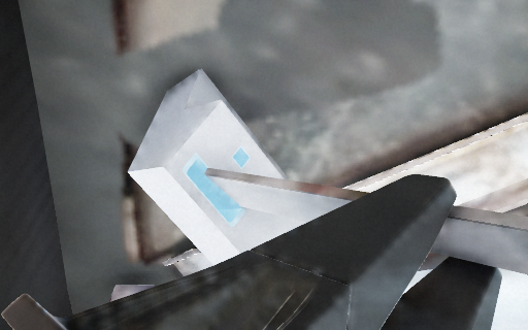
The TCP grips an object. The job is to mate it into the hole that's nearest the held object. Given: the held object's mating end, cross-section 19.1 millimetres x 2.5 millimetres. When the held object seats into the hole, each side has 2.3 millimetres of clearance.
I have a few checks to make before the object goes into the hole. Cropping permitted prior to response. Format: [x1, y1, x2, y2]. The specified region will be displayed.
[130, 40, 420, 330]
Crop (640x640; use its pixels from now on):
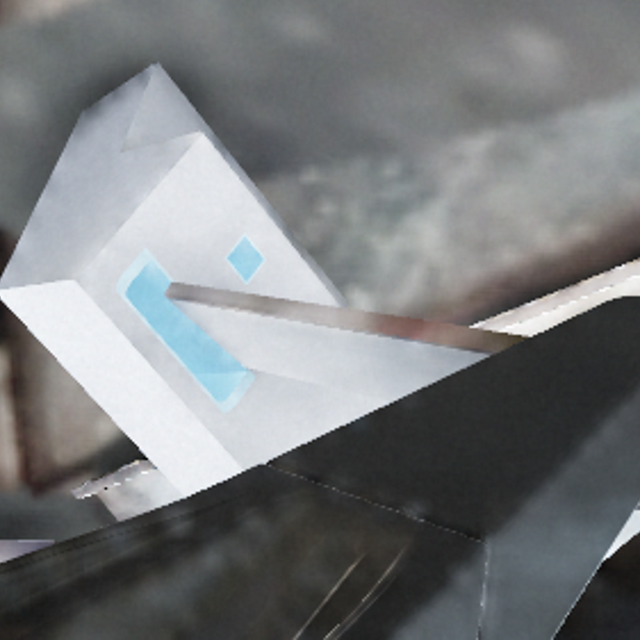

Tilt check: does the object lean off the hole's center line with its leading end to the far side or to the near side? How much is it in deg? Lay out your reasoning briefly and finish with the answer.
Leading end at [206, 325]
30 mm back along its center line: [336, 352]
If it were straight, that would be at [345, 313]
The difference has a component of 10.1 px to the near side
At about 6.08 px/mm, that's 10.1 / 6.08 = 1.7 mm
Its rear end leans asin(1.7 / 30) = 3° that way, so its leading end points to the far side
Answer: 3 degrees to the far side

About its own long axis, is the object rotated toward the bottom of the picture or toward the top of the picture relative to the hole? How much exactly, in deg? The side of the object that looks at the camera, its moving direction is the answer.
11 degrees down

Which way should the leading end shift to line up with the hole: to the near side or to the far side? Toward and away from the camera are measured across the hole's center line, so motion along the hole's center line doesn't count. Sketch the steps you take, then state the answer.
Leading end at [206, 325], hole at [186, 333]
Gap along the axis ≈ 7.1 mm
Pushed straight in, it lands at [177, 328]
Its miss has a component of 8.5 px to the near side
Scale that way ≈ 5.68 px/mm
Offset = 8.5 / 5.68 = 1.5 mm
Answer: Far side

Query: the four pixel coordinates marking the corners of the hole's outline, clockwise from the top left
[151, 258], [247, 371], [221, 406], [122, 292]

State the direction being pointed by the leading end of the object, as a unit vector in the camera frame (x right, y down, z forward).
[-0.59, -0.08, 0.80]
